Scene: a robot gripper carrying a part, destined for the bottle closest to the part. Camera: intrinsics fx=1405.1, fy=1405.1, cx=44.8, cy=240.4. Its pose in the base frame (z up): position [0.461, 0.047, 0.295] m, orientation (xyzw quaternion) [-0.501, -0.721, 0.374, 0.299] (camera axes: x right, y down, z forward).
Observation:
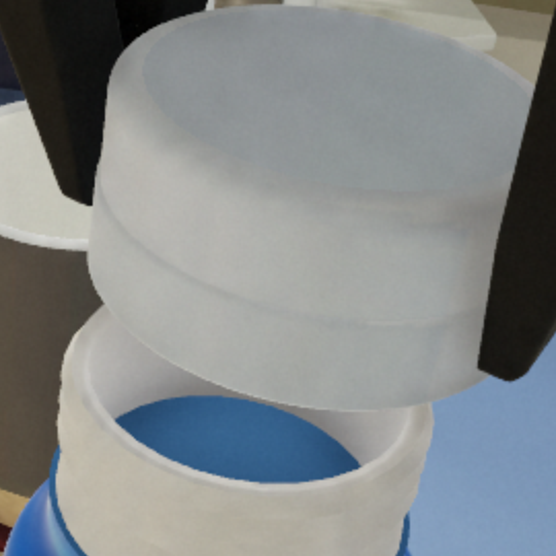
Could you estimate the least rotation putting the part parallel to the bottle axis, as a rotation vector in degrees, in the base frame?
[1, 1, 0]
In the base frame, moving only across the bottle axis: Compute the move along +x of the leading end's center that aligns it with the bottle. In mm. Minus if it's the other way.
7
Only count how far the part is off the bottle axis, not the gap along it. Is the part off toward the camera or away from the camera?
away from the camera
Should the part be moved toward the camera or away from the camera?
toward the camera
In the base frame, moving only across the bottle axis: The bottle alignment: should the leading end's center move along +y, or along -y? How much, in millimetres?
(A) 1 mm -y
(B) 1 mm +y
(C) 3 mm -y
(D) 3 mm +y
C
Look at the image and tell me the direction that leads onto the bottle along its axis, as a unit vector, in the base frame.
[0.00, 0.00, -1.00]
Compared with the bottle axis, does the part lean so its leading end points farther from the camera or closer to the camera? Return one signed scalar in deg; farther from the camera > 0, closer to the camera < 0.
-1
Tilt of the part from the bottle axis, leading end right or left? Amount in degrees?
1° left
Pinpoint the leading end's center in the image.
[300, 277]
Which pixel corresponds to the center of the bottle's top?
[247, 373]
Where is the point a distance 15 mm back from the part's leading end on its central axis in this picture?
[328, 140]
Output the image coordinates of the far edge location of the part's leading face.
[316, 177]
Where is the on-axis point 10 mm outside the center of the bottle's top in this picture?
[262, 287]
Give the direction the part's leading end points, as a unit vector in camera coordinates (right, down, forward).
[-0.08, 0.84, 0.54]
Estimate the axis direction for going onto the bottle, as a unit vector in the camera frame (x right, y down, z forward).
[-0.06, 0.84, 0.54]
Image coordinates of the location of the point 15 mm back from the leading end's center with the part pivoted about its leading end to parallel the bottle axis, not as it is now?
[325, 140]
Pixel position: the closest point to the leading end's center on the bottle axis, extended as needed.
[258, 313]
